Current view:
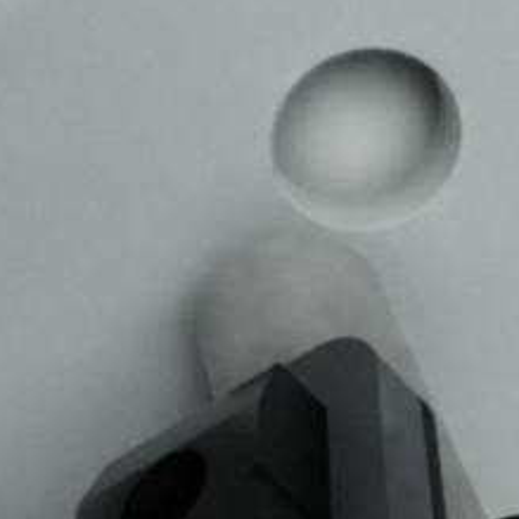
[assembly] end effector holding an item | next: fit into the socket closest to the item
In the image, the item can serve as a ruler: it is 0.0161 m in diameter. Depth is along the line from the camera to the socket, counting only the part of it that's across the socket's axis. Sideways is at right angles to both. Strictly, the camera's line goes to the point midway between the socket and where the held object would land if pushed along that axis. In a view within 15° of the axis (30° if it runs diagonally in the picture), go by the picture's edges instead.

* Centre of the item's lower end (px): (291, 314)
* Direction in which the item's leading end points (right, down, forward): [-0.25, -0.43, 0.87]
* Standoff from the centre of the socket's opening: 9 mm
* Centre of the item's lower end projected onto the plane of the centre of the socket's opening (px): (275, 269)
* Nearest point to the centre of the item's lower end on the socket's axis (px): (388, 180)

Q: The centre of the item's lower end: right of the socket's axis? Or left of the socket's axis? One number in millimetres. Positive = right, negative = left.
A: -12

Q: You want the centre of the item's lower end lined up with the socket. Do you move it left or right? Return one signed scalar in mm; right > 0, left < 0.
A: 12

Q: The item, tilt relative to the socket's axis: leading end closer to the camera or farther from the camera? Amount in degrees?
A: Closer, 6 degrees

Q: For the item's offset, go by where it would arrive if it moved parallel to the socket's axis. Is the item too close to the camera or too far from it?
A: Too far

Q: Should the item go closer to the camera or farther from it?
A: Closer
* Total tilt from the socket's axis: 6 degrees
